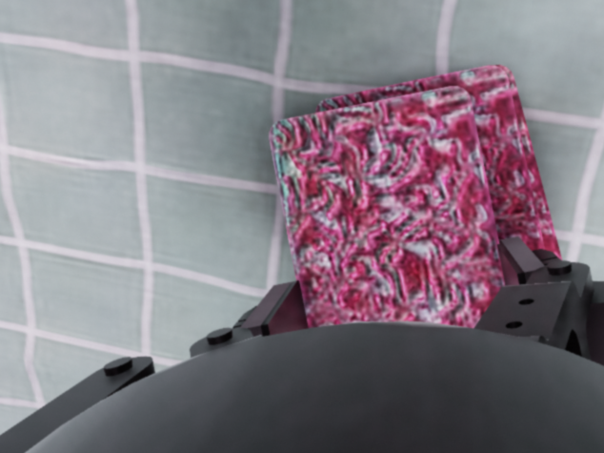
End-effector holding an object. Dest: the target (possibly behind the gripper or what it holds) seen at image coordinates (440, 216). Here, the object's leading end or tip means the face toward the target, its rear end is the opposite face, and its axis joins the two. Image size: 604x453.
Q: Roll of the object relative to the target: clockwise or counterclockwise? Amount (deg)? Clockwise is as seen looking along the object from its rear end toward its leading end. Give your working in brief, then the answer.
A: Across its leading end, its midline runs from (370, 262) to (498, 241)
Matched to the target, that would run from (370, 262) to (498, 240)
So it's rolled about 0°
Final answer: 0°
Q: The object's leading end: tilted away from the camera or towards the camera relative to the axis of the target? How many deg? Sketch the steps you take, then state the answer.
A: If it were straight, the object would be seen about 34° from end-on
It's seen about 16° from end-on
Its rear end leans 34 - 16 = 18° towards the camera, so its leading end points away from the camera
Final answer: 18° away
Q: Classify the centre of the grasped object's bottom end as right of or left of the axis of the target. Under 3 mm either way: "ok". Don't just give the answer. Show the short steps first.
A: Leading end at (433, 251), target at (440, 216)
Gap along the axis ≈ 19.4 mm
Pushed straight on, it lands at (440, 215)
Its miss has a component of 0.5 px left
Scale that way ≈ 3.32 px/mm
Offset = 0.5 / 3.32 = 0.2 mm
Final answer: ok
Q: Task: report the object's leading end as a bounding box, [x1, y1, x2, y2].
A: [340, 82, 530, 417]
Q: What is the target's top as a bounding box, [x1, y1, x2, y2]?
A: [310, 61, 560, 342]
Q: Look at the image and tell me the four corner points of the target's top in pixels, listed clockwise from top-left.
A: (310, 101), (506, 61), (560, 323), (386, 342)
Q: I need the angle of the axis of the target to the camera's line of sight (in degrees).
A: 31
